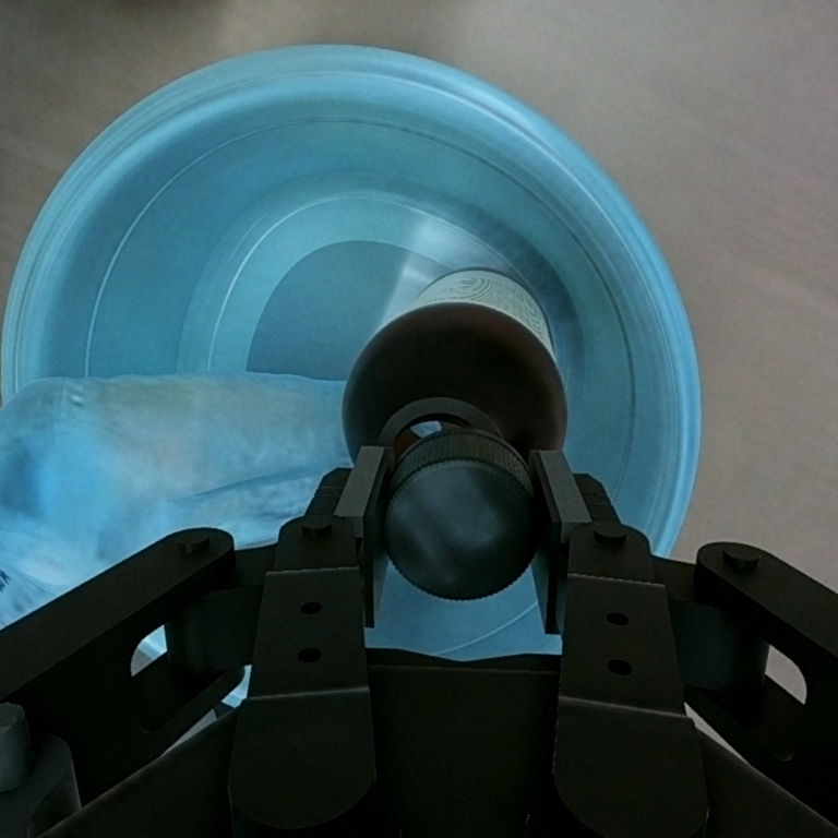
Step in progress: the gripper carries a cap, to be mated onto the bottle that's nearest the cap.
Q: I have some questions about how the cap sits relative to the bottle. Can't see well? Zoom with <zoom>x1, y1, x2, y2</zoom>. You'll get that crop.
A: <zoom>310, 270, 670, 630</zoom>
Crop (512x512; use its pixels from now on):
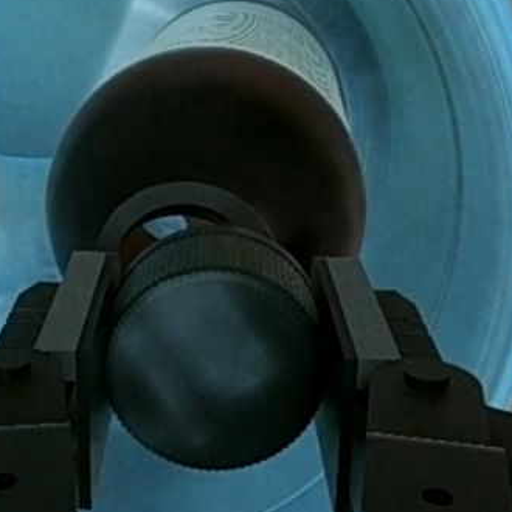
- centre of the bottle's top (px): [185, 274]
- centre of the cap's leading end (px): [214, 323]
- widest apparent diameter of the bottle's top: 190 px
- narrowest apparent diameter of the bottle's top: 176 px
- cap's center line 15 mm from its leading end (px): [214, 367]
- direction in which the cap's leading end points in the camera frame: [0.06, -0.29, 0.96]
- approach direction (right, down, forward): [0.13, -0.29, 0.95]
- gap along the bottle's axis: 0.0226 m
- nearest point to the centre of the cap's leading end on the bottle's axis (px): [169, 326]
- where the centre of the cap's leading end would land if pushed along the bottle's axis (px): [225, 271]

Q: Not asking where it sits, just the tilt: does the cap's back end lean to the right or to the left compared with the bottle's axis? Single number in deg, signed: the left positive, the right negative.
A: -4.1

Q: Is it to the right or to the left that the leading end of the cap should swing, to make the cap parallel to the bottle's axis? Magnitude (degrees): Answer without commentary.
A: right, 4.1 degrees

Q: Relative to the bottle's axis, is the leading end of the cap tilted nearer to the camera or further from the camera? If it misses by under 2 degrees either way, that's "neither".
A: neither

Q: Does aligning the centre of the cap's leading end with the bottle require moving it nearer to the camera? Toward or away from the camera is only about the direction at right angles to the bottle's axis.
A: no
